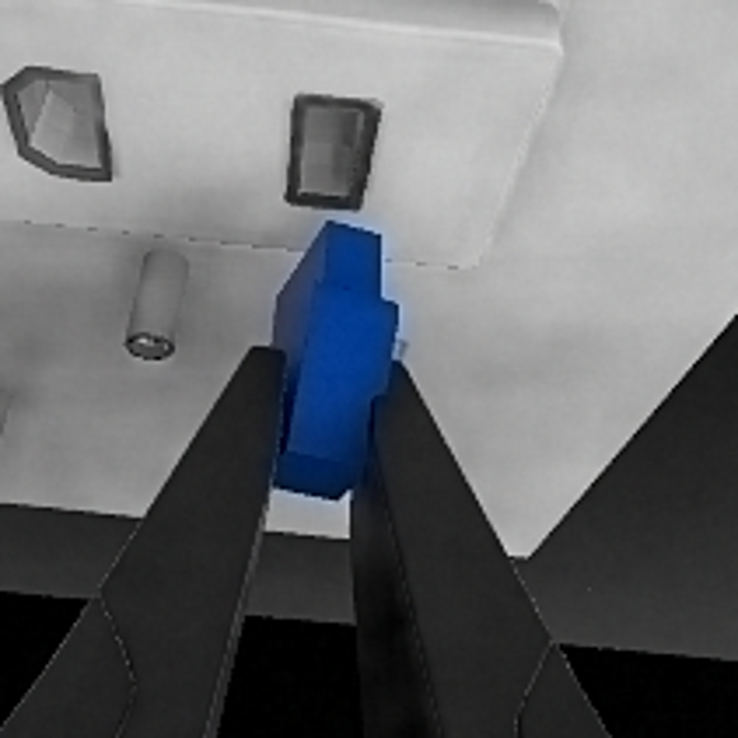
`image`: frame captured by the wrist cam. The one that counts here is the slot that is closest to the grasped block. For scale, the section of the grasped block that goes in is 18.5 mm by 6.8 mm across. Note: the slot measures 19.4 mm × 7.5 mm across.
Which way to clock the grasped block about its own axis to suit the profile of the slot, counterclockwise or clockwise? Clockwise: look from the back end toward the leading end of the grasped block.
Counterclockwise
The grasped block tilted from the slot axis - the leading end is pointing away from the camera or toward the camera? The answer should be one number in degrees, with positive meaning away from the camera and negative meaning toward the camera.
2
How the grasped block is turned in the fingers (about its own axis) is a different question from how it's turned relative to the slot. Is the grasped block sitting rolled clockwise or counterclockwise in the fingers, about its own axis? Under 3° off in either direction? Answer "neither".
Clockwise
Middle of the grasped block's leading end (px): (326, 268)
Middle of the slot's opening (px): (330, 156)
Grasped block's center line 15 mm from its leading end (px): (319, 379)
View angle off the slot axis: 51°
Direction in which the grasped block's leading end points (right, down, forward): [0.07, -0.74, 0.67]
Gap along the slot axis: 0.0180 m
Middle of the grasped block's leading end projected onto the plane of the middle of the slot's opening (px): (334, 154)
